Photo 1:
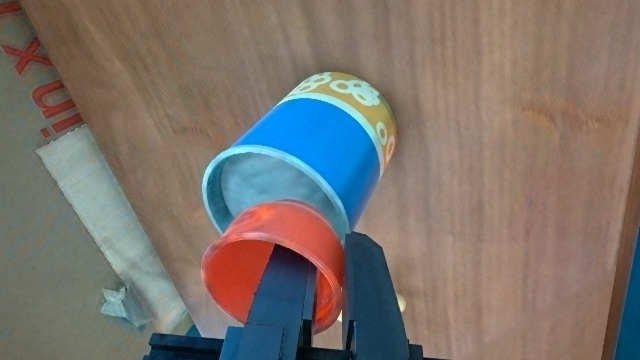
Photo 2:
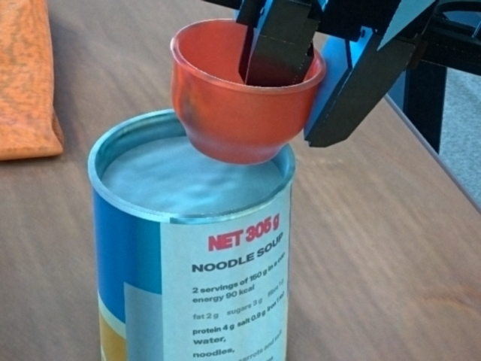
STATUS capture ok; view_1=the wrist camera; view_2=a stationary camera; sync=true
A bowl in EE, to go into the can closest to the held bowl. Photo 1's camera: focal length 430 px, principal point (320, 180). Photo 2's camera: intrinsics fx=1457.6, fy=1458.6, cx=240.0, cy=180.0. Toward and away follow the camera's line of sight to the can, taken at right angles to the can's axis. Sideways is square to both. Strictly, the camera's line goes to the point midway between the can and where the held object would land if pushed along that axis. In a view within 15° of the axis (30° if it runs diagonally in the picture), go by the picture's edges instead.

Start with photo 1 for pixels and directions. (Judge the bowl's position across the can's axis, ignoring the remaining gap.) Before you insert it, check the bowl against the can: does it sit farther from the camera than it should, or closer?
Closer

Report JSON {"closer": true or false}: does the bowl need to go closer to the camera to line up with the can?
{"closer": false}

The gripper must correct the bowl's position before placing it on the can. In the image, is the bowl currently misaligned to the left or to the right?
To the right

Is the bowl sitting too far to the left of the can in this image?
No

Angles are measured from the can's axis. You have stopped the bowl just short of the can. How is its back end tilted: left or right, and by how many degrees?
Right, 7°

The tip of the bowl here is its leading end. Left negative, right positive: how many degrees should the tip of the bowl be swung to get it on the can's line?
7°

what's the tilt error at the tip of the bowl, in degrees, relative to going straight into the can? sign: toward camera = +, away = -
-5°

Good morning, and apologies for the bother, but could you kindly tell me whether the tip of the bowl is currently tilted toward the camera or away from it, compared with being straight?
Away

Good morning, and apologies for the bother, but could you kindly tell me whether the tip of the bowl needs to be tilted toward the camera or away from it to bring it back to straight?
Toward
